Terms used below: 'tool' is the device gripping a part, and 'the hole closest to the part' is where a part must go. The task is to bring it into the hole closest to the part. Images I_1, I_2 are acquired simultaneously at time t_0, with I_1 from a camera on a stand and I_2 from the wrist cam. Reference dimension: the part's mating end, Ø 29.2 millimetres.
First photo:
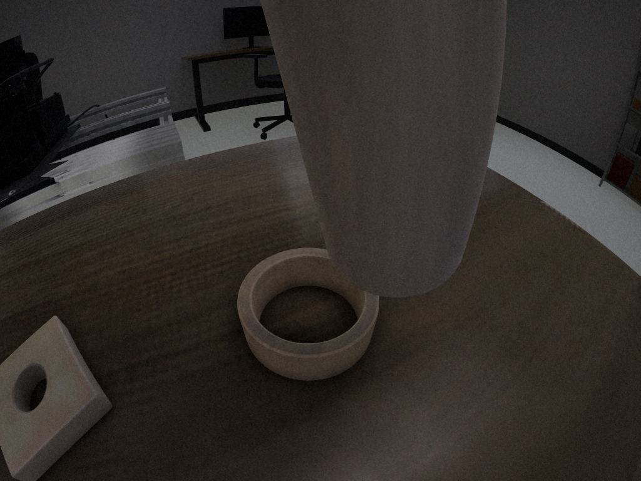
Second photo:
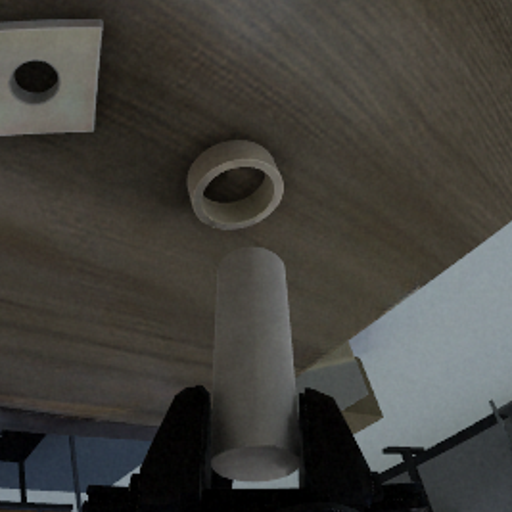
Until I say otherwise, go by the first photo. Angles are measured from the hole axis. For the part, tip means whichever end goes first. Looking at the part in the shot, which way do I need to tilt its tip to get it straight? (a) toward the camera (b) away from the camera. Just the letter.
a
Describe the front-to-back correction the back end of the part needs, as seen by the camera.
Leaning away from the camera
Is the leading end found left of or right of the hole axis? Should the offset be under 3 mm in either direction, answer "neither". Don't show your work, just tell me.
right
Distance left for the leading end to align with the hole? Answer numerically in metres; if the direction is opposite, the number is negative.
0.019
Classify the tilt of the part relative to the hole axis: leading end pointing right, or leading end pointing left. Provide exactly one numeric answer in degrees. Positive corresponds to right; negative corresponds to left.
9.8
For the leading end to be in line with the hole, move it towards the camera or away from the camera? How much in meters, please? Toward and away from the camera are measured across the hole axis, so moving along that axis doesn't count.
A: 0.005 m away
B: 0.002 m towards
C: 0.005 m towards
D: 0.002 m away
A
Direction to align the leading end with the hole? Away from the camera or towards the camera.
away
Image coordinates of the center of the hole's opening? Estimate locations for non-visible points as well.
(308, 292)
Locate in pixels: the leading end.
(395, 236)
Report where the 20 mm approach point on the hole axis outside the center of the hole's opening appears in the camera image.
(307, 237)
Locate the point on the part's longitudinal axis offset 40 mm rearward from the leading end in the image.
(388, 30)
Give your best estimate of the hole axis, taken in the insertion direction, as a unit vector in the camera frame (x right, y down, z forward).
[-0.02, 0.77, 0.63]
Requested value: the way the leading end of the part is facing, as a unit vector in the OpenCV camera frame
[0.18, 0.64, 0.75]
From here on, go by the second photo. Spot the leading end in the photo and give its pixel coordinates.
(251, 272)
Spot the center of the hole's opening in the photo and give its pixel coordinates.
(238, 197)
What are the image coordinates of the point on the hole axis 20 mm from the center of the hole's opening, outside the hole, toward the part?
(249, 228)
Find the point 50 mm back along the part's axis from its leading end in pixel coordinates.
(252, 365)
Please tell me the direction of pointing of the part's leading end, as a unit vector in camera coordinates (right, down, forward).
[-0.02, -0.79, 0.62]
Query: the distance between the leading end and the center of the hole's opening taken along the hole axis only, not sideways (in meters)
0.027 m
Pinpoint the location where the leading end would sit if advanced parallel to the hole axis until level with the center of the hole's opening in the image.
(237, 229)
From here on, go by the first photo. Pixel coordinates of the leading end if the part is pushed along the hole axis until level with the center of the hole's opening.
(376, 313)
